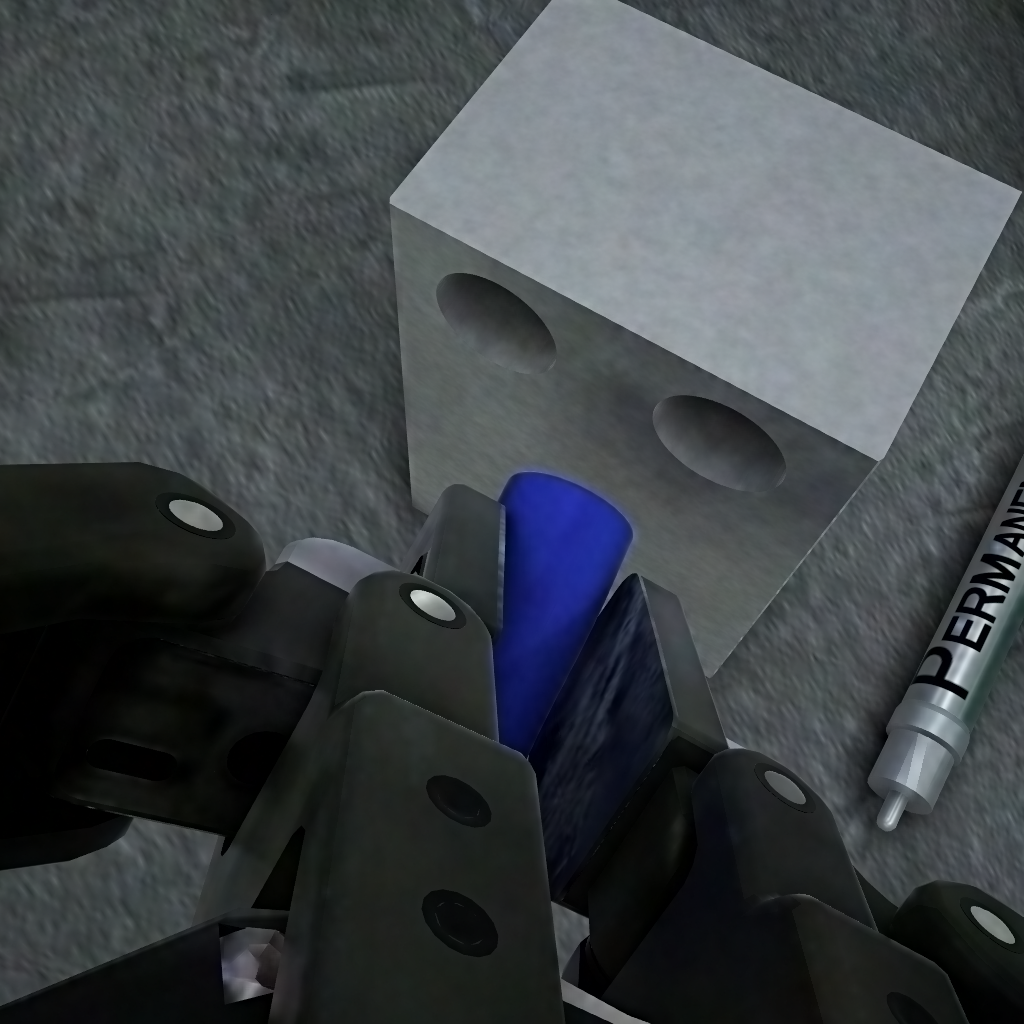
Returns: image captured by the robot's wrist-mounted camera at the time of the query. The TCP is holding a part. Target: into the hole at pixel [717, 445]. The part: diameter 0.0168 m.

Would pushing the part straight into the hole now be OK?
No. Tilt the part's tail end 6.0 deg left and 4.4 deg to the near side, pivoting on its leading end. Move the part 1.12 cm right and 0.26 cm to the near side. Then push it straight in.
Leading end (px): (572, 505)
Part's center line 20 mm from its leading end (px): (500, 652)
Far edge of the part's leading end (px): (562, 524)
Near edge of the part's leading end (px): (582, 484)
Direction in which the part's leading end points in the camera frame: [0.43, -0.85, 0.30]
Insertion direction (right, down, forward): [0.51, -0.78, 0.37]

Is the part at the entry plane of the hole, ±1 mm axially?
No
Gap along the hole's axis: 1.60 cm
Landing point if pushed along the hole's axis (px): (634, 407)
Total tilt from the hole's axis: 7.5 deg
